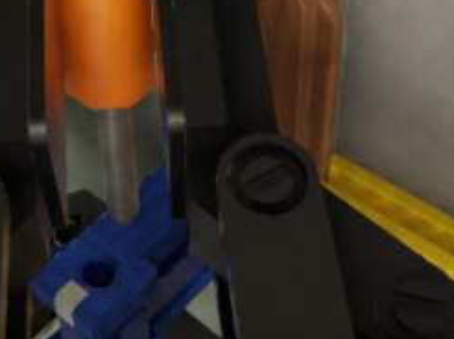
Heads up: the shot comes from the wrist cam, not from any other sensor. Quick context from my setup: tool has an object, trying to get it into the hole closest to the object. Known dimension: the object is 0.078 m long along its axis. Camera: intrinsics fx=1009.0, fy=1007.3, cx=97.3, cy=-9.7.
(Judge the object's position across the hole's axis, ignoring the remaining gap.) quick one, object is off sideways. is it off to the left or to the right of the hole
to the right
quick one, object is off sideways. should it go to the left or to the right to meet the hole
to the left
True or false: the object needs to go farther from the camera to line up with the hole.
True
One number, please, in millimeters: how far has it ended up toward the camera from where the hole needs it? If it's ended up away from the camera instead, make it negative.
+1.6 mm
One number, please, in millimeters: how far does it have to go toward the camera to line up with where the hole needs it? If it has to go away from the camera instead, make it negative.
-1.6 mm
